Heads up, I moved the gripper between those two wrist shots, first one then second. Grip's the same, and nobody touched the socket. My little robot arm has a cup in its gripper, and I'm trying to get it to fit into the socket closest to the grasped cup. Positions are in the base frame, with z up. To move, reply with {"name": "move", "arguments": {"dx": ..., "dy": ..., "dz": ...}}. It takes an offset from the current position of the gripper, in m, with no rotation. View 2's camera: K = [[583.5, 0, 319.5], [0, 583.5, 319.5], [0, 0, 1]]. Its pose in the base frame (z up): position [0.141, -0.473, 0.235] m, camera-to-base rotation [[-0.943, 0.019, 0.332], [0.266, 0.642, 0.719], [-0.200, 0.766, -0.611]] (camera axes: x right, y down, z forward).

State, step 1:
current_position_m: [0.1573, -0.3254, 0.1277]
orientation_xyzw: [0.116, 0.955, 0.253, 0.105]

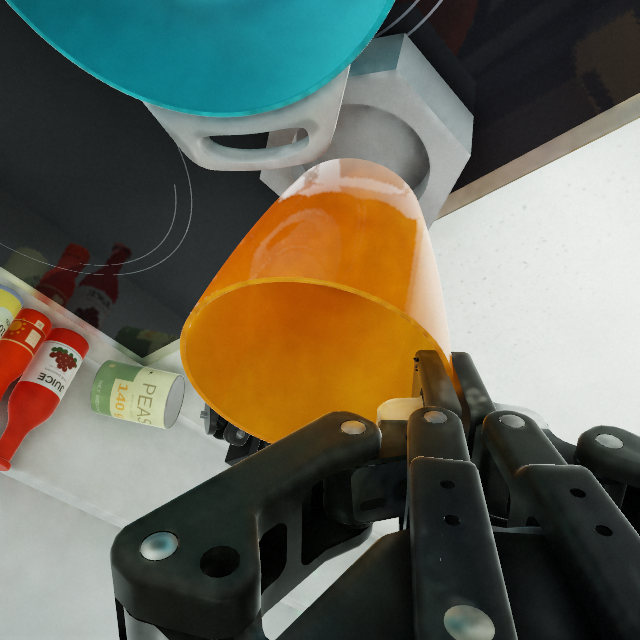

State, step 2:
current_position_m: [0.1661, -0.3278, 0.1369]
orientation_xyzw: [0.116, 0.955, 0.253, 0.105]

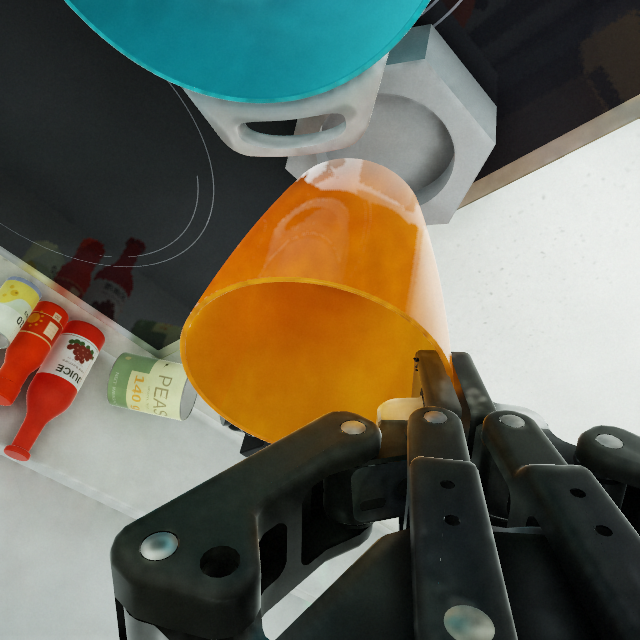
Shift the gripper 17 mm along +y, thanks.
{"name": "move", "arguments": {"dx": 0.0000, "dy": 0.0170, "dz": 0.0000}}
